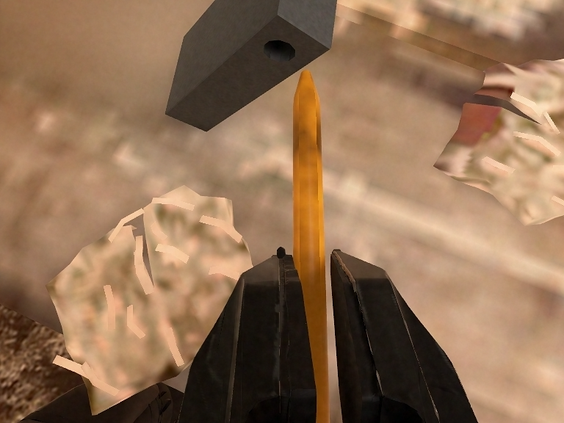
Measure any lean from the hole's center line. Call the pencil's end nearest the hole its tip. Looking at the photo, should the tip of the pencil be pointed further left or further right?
It should be pointed further right.

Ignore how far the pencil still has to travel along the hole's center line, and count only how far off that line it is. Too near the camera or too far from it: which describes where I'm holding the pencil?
Too near the camera.

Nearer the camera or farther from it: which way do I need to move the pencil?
Farther from it.

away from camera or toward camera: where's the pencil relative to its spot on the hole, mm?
toward camera, 2.8 mm

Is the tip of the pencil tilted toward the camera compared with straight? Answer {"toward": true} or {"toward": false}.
{"toward": false}

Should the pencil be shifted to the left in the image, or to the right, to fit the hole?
It should be shifted to the left.

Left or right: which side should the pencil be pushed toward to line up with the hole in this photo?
left
